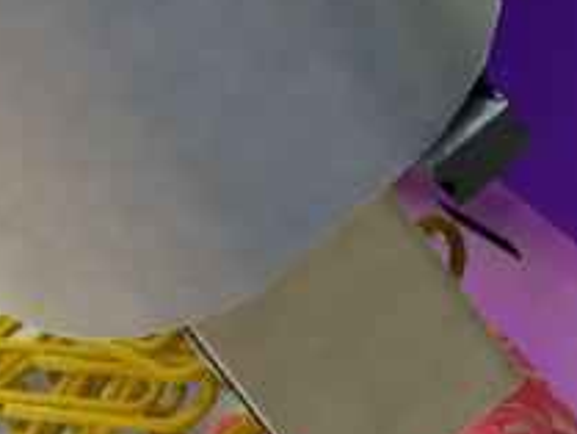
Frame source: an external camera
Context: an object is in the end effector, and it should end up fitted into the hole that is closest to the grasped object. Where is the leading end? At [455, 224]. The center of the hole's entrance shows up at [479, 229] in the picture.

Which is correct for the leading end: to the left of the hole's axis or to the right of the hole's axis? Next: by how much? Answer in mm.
1.8 mm left
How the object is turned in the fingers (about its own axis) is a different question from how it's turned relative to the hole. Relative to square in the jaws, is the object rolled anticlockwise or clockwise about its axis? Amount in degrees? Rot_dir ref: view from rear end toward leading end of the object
1.2° clockwise
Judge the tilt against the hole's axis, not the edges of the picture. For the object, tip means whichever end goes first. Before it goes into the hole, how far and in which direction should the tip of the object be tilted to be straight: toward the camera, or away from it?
23.1° away from the camera
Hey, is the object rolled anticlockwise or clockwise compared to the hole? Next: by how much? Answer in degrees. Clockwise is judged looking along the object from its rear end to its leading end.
0.6° clockwise
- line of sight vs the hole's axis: 78.1°
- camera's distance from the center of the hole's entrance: 69.3 cm
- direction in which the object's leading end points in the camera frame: [0.59, -0.79, -0.17]
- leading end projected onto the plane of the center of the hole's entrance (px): [465, 213]
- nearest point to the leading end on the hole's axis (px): [469, 240]
